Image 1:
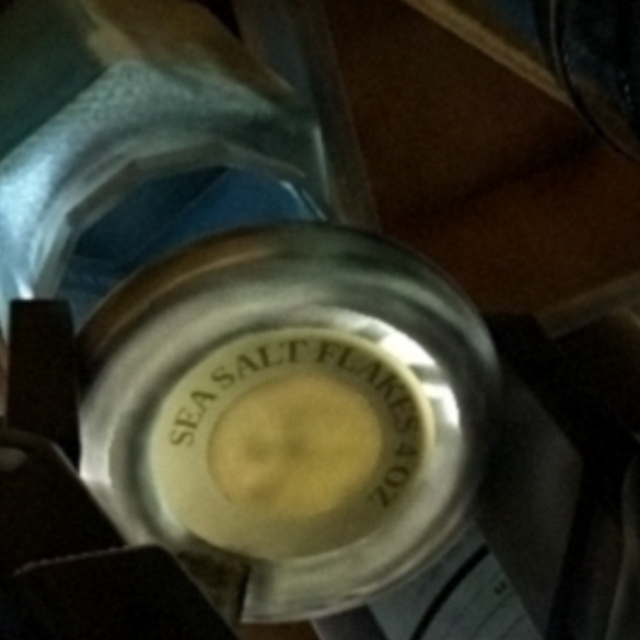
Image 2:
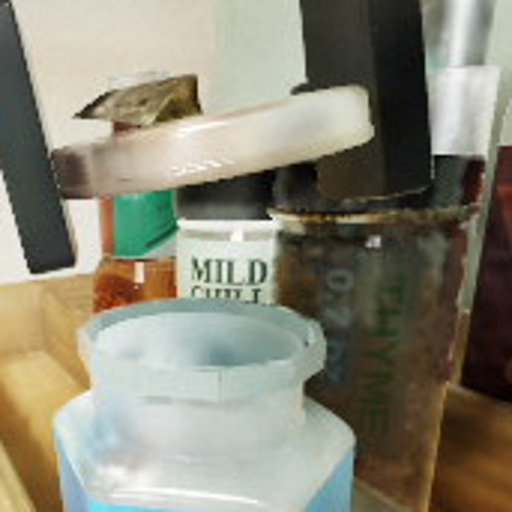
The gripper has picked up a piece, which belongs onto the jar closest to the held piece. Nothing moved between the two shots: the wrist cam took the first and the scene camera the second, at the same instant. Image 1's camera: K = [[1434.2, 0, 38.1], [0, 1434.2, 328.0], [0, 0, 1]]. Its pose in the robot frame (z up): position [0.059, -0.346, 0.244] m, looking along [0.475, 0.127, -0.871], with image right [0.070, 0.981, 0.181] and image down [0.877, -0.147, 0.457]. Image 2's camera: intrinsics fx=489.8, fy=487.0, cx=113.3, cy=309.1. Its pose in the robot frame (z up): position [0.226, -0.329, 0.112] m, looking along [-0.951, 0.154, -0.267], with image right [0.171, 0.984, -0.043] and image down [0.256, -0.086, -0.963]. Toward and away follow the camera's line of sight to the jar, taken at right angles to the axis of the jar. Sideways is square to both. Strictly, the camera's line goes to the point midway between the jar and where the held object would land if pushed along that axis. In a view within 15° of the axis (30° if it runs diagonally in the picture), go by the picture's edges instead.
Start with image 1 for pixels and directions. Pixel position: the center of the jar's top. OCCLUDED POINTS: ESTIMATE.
[201, 309]

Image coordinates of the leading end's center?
[273, 419]

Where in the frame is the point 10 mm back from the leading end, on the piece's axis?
[288, 471]

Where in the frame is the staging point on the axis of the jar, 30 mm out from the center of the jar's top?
[277, 430]

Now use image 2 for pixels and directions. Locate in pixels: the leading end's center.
[199, 167]

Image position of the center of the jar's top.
[196, 326]

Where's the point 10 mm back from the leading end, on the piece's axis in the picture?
[190, 102]

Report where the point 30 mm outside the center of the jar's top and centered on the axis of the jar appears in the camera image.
[197, 151]

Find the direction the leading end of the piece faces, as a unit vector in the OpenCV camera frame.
[0.20, 0.93, 0.31]

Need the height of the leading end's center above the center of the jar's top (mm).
27.4

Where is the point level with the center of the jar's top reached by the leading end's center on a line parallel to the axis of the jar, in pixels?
[199, 326]

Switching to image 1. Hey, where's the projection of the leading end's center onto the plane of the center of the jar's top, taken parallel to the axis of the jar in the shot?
[204, 310]

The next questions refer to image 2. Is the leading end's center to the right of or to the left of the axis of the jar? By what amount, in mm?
0.4 mm right

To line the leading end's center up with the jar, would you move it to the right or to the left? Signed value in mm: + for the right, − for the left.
-0.4

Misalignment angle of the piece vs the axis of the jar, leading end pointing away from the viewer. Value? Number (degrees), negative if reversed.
+4

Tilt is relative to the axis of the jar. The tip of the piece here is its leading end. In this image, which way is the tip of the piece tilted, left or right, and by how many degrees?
Right, 8 degrees

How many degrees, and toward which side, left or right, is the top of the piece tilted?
8 degrees, left
